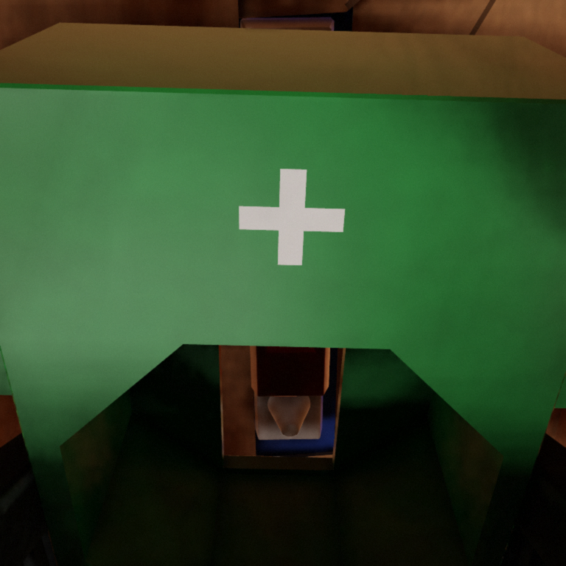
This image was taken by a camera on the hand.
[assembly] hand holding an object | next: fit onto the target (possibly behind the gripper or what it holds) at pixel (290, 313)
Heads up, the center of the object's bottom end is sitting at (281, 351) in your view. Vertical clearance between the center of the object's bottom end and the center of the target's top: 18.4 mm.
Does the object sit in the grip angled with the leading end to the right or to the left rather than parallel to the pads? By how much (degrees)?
0.1° left
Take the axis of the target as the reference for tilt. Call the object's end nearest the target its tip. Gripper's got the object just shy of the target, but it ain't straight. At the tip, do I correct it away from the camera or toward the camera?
Away
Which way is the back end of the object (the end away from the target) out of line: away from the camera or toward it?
Away from the camera
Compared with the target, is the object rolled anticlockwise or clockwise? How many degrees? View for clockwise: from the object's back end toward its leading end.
1.8° clockwise
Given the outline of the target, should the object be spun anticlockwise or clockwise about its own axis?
Anticlockwise
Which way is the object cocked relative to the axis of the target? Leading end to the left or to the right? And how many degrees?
1.1° right
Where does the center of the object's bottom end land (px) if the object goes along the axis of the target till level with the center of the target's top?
(280, 296)
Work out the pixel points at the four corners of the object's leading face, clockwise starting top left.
(58, 22), (525, 36), (414, 546), (135, 540)
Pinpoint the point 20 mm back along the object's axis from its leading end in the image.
(280, 439)
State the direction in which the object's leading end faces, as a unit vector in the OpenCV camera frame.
[0.00, -0.51, 0.86]
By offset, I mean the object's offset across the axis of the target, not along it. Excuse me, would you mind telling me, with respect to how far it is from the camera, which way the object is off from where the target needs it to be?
Too near the camera
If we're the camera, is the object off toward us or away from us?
toward us
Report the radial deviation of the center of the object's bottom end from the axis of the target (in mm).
4.2
